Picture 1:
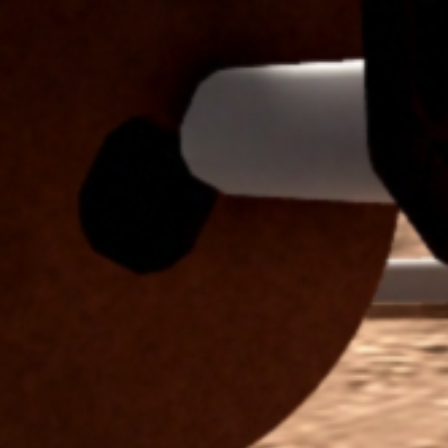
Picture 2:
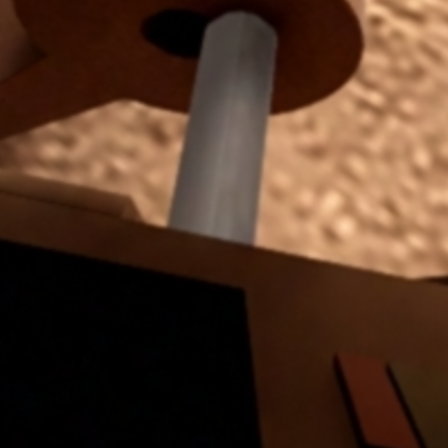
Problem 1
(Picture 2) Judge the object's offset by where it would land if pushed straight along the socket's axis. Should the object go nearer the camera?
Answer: No
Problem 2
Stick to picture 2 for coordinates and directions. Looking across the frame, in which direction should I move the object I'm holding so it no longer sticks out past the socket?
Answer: To the left.
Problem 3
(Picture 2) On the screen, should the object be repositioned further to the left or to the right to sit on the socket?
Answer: It should be repositioned further to the left.
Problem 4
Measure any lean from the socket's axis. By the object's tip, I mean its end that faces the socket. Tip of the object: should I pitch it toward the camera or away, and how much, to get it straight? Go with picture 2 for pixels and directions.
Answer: Toward, 8°
